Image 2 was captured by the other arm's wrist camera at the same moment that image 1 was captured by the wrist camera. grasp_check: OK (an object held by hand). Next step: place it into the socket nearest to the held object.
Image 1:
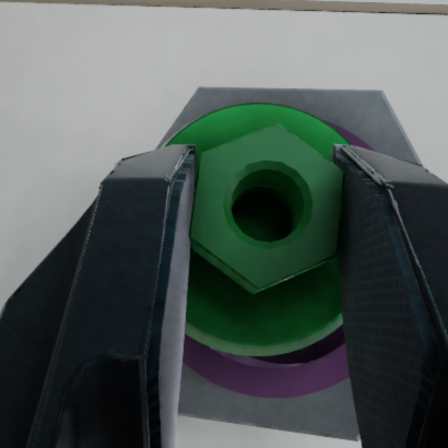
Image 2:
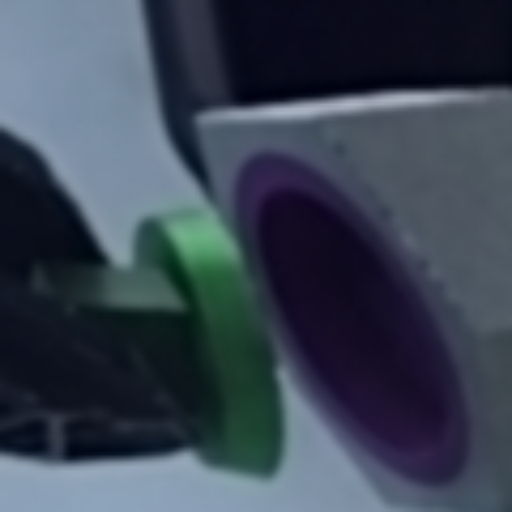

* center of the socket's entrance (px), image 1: (271, 249)
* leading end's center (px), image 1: (258, 226)
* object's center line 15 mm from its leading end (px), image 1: (264, 212)
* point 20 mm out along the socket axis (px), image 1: (245, 236)
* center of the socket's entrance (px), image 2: (352, 326)
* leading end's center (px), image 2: (236, 347)
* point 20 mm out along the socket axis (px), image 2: (220, 351)
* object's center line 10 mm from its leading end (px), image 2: (156, 344)
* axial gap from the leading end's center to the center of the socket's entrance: 17 mm
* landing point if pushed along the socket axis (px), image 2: (345, 327)
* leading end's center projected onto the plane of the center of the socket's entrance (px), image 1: (278, 238)
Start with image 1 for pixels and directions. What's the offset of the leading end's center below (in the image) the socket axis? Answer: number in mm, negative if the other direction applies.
-2
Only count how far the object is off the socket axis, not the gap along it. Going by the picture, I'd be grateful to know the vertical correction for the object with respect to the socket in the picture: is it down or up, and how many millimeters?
Down, 2 mm
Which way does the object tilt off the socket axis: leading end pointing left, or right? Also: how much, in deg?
17 deg left
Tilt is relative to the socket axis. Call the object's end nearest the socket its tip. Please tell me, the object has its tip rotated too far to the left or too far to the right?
Too far to the left.
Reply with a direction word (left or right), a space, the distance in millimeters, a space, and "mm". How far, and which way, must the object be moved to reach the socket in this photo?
left 1 mm
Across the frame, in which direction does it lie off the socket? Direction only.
right
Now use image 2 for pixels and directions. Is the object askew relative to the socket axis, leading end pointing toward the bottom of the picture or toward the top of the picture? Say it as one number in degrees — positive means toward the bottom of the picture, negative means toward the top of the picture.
15
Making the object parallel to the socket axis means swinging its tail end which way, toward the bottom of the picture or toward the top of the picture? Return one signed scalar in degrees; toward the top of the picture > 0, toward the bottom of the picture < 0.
-15
